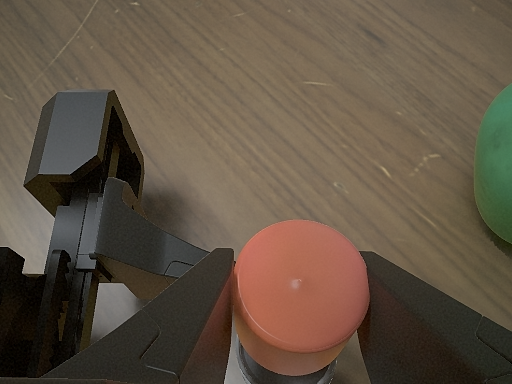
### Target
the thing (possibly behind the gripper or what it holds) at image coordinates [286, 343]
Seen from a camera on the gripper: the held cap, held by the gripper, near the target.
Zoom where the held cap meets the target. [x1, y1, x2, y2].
[150, 164, 370, 384]
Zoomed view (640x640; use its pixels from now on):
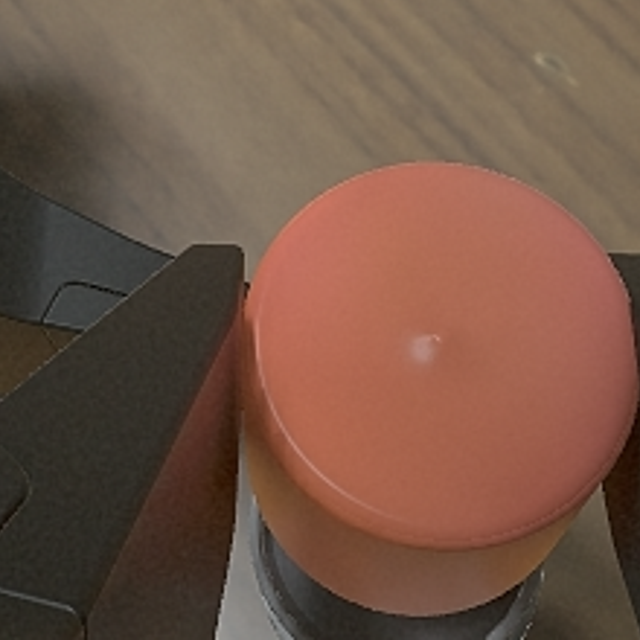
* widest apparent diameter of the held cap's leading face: 342 px
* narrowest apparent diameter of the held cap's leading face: 328 px
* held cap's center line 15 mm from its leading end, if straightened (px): [412, 396]
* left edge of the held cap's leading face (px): [244, 437]
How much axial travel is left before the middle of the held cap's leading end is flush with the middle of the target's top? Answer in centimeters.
Unclear when looking along the axis: probably 0.00 to 0.80 cm. A side view would settle it.
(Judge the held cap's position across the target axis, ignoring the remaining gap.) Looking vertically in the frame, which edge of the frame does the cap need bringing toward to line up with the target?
The bottom edge
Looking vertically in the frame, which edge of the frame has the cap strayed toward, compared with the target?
The top edge
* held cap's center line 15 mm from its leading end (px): [429, 382]
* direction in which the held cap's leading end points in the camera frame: [-0.01, 0.49, 0.87]
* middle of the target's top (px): [396, 522]
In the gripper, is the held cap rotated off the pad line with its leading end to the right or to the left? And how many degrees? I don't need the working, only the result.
1 degree right
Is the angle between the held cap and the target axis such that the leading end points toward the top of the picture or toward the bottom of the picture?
down
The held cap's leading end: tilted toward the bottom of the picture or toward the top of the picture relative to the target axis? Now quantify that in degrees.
4 degrees down
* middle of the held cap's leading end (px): [413, 438]
